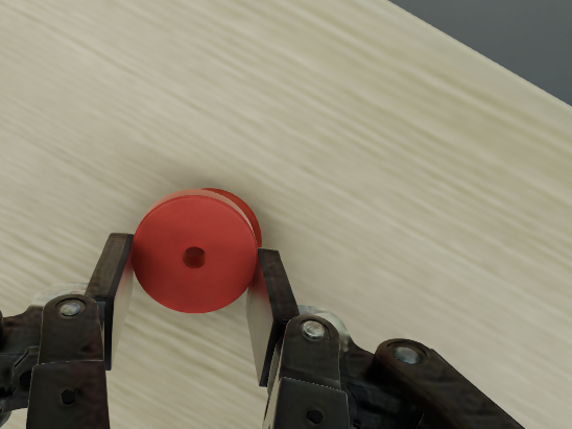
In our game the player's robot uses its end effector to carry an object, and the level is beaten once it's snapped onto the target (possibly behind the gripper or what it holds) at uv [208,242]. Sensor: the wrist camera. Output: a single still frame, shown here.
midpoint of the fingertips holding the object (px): [192, 267]
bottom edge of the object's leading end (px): [195, 301]
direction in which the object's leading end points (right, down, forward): [0.00, -0.31, 0.95]
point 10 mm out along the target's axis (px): [207, 245]
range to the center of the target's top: 16.4 cm
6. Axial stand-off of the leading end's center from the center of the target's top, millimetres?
Can't tell exactly when looking along the axis: probably 7 to 25 mm. A look from the side would settle it.
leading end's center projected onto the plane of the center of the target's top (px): [197, 240]
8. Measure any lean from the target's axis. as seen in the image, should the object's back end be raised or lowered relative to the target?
it should be raised.
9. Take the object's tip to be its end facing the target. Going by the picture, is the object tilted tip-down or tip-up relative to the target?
tip-up
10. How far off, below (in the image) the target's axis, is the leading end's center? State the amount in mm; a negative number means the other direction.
0
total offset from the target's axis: 4 mm
